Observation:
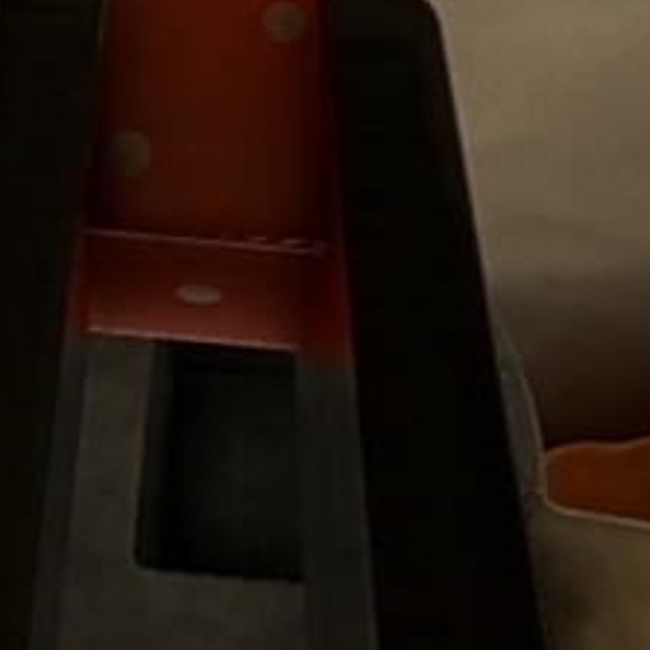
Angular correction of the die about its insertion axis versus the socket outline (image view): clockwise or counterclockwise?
clockwise
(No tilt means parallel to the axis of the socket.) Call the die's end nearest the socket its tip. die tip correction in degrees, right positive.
8
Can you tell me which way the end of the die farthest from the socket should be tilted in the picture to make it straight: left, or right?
Left
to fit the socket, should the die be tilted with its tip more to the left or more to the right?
right
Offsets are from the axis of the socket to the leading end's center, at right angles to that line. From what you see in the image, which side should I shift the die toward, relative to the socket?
The left
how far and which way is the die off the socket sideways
1 mm right
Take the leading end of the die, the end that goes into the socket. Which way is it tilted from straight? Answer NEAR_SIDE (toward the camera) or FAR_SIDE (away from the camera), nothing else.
FAR_SIDE
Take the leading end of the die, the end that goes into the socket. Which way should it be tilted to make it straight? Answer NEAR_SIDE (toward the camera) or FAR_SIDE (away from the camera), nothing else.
NEAR_SIDE
